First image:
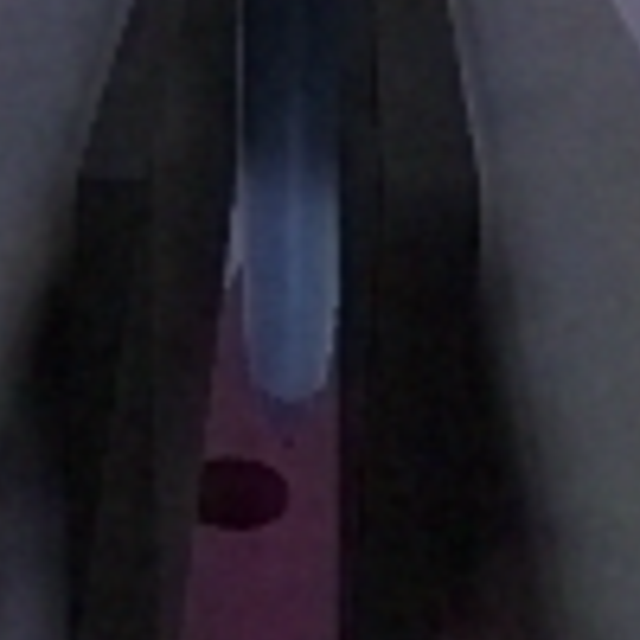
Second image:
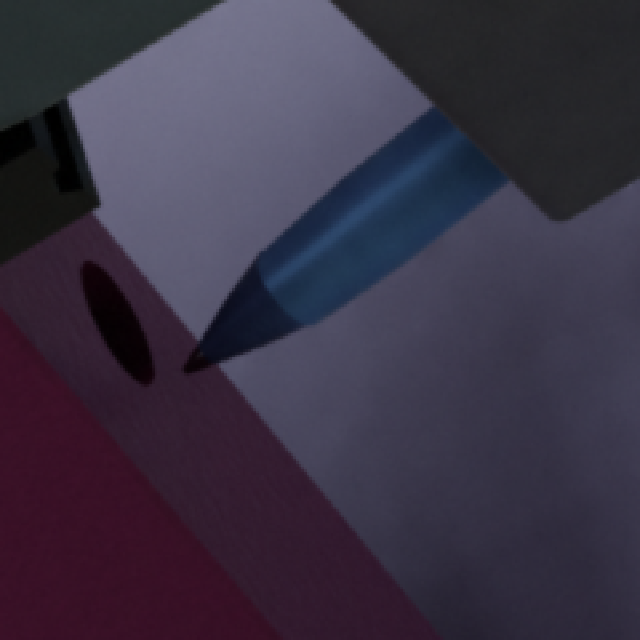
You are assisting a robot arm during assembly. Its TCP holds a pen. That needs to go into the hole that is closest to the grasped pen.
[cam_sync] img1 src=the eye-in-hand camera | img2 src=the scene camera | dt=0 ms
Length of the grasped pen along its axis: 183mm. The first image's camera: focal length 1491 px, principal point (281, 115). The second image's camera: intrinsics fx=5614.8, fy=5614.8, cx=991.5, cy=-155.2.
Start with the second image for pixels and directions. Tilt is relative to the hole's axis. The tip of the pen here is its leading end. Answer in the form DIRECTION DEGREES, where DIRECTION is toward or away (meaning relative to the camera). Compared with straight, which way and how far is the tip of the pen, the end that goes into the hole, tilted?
away 7

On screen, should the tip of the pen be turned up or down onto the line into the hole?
up

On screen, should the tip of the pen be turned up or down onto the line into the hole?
up

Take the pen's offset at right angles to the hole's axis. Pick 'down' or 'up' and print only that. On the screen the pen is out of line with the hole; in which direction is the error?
down

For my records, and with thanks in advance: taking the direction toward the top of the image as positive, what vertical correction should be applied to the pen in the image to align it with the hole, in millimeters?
+4.8 mm
